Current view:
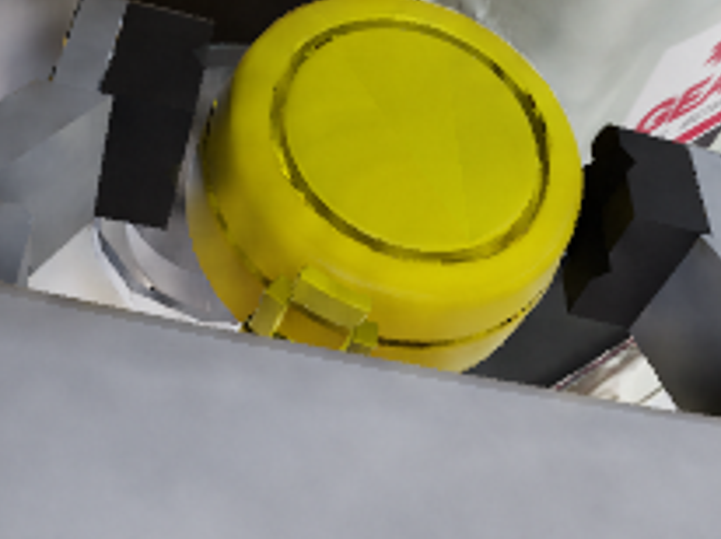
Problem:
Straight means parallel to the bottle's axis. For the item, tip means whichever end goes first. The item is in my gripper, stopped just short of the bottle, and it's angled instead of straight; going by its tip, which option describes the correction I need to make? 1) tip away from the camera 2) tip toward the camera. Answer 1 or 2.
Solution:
1
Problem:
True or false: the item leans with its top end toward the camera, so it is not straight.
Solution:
False
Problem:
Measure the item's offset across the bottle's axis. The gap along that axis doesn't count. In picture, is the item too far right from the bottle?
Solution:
Yes
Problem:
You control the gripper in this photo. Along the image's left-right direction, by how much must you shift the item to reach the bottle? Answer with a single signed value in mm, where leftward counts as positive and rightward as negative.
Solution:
+17.5 mm
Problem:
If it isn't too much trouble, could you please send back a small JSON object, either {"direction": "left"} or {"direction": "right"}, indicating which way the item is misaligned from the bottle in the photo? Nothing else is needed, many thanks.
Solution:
{"direction": "right"}
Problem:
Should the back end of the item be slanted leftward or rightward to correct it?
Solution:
It should be slanted leftward.
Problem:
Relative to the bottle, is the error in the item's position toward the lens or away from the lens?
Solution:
Toward the lens
